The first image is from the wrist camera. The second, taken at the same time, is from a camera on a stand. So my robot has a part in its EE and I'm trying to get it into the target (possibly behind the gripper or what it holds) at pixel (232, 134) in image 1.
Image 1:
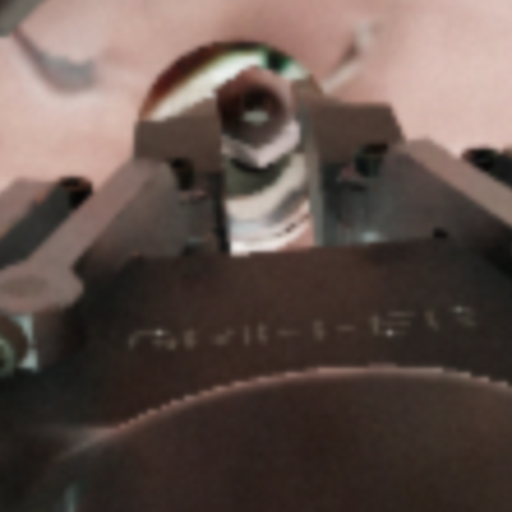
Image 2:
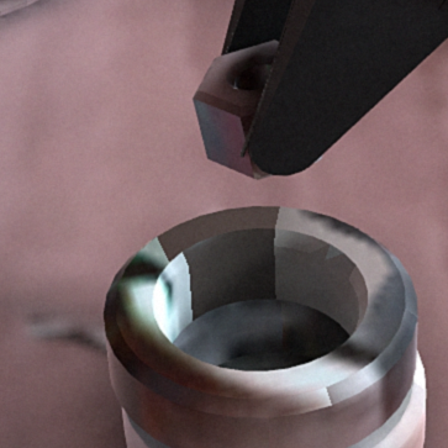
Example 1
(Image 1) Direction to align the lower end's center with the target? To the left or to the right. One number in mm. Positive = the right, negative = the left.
-6.1

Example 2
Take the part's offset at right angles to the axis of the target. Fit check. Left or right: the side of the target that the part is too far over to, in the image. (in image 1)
Right

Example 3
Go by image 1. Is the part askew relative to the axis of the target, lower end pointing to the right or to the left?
Left

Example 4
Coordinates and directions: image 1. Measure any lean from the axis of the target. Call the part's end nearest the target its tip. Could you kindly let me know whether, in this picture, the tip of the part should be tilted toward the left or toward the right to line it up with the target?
The tip should be tilted toward the right.

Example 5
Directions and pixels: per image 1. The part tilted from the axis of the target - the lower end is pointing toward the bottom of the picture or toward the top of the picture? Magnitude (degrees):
Down, 8°

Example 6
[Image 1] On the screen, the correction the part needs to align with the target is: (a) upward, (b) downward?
(a) upward

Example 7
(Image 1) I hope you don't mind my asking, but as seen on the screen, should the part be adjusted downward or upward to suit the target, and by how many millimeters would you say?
Upward, 3.3 mm

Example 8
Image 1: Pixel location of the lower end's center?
(255, 127)

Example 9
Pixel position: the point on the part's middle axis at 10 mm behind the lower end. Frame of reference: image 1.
(255, 105)

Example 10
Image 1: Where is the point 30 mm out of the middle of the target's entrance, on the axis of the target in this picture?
(212, 92)

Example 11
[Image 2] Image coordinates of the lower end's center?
(274, 144)

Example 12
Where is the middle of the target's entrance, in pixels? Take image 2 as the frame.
(259, 296)

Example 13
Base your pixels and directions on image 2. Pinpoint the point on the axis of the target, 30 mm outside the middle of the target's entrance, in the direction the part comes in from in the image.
(252, 93)

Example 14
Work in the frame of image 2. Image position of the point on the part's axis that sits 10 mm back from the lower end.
(258, 72)

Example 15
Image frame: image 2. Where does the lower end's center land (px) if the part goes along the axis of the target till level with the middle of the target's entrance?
(277, 260)

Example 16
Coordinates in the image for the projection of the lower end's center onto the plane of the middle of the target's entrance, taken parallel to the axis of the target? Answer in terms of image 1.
(265, 150)

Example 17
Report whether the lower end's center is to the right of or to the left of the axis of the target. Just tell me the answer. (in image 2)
Right

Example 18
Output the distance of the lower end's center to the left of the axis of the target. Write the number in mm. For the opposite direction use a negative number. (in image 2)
-2.3
